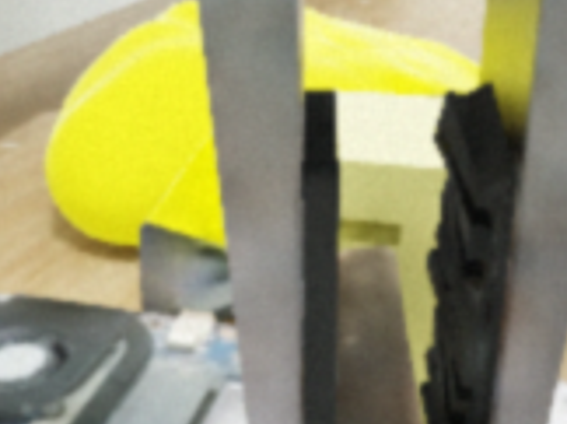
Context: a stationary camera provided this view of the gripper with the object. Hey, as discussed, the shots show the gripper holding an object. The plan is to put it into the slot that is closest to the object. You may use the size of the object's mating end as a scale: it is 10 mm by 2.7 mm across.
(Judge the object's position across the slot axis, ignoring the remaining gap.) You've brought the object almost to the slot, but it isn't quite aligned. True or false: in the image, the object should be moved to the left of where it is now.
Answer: True
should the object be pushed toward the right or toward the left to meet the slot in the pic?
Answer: toward the left
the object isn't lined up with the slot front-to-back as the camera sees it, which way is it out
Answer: back, away from the camera
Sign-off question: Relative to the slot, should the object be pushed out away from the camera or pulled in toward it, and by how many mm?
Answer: In toward the camera, 1.4 mm
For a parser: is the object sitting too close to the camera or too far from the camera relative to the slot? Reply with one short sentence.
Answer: It is too far from the camera.
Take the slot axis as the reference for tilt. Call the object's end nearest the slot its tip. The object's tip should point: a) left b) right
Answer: b
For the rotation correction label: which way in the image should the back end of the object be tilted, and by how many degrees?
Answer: Left, 12°
